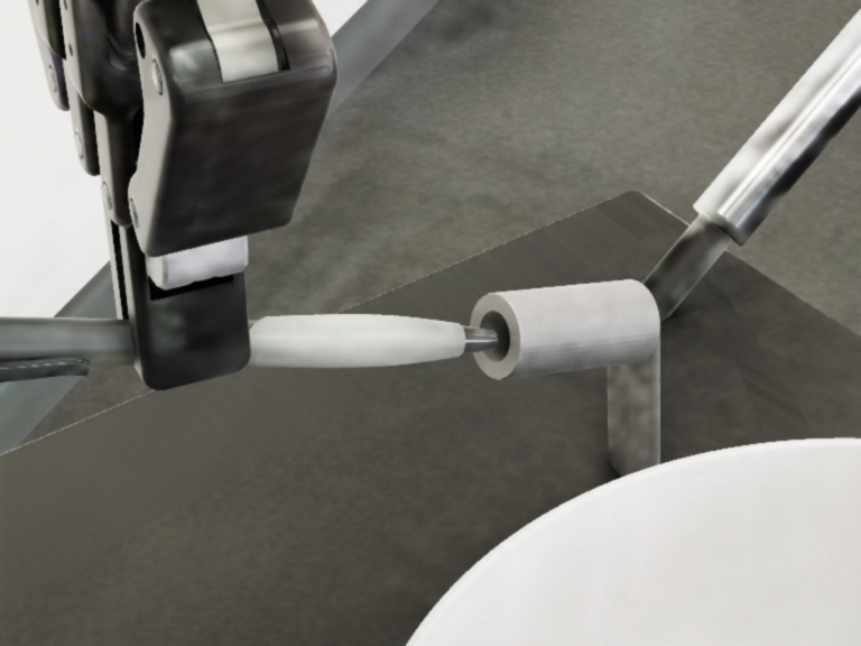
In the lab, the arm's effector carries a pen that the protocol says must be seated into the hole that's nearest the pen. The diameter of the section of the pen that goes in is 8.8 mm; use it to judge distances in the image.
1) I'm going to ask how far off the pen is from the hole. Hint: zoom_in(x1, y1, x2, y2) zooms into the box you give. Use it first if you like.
zoom_in(300, 210, 520, 430)
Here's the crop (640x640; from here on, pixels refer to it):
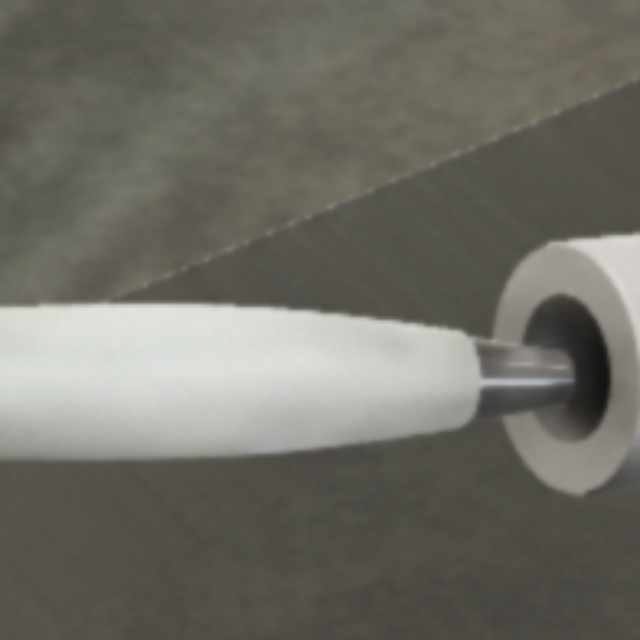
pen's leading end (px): (563, 378)
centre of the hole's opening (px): (565, 369)
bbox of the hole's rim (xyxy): [521, 294, 610, 443]
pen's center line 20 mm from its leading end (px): (311, 380)
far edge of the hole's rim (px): (521, 373)
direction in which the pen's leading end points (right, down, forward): [0.90, 0.00, 0.43]
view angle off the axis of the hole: 54°
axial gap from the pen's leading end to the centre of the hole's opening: 1.3 mm
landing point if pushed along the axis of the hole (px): (577, 377)
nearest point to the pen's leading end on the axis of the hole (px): (551, 370)
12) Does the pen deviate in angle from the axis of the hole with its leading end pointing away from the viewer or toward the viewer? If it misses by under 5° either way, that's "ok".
toward
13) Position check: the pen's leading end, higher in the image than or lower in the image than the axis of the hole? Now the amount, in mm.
0.7 mm lower
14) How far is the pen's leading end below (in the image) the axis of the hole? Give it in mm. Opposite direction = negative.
0.7
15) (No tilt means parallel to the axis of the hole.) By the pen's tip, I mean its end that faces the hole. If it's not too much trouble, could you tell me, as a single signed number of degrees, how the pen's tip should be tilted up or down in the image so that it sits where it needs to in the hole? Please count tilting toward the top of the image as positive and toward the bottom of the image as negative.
+5°
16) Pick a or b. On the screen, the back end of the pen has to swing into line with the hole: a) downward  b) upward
a
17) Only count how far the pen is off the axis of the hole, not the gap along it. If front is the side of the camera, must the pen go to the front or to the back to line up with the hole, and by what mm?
To the back, 1.4 mm.
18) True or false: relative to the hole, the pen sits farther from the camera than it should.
False
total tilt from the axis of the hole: 10°
